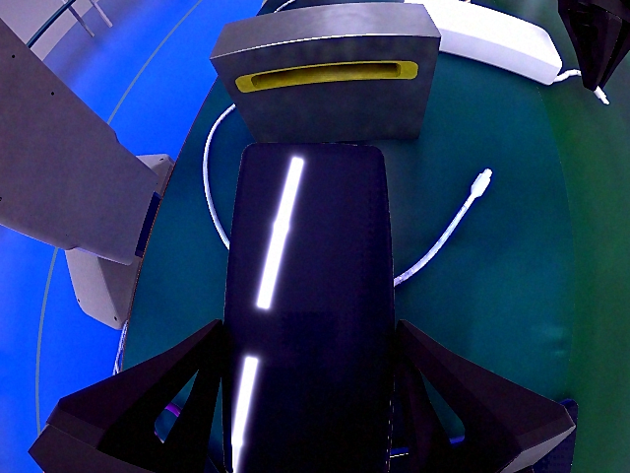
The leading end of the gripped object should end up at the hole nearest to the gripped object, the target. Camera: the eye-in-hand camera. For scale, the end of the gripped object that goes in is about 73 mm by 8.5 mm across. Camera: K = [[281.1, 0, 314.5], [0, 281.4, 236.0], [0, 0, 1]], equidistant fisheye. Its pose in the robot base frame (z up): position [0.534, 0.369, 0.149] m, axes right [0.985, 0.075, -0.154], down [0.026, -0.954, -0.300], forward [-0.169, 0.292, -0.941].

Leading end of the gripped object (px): (313, 145)
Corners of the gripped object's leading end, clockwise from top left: (247, 141), (378, 144), (375, 152), (250, 150)
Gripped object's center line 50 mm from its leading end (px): (310, 237)
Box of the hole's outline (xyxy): [251, 62, 400, 88]
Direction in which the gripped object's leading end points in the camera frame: [0.02, -0.95, 0.30]
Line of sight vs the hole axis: 39°
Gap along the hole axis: 24.2 mm
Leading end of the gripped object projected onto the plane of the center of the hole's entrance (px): (314, 111)

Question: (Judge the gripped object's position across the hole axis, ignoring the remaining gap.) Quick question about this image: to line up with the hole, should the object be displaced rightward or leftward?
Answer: It should be displaced rightward.

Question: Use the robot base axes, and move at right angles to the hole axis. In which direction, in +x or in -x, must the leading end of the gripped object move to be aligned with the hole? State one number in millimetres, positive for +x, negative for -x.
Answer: +9.5

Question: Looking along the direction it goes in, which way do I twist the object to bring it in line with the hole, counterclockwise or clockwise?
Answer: Twist it 10° counterclockwise.

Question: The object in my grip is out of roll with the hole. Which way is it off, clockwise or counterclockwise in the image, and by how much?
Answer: Clockwise, by 10°.

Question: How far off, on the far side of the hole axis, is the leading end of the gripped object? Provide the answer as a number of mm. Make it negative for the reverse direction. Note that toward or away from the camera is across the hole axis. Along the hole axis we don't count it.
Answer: +29.1

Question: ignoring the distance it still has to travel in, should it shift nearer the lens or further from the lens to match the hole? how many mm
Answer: nearer the lens, 29.1 mm

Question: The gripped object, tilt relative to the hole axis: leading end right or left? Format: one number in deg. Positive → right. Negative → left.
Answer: 0

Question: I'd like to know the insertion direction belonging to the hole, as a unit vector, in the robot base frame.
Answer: [-0.06, 1.00, 0.00]

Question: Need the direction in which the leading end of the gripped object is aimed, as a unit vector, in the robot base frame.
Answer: [-0.06, 1.00, 0.00]

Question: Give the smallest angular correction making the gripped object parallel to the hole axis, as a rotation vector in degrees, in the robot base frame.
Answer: [0, 0, 0]
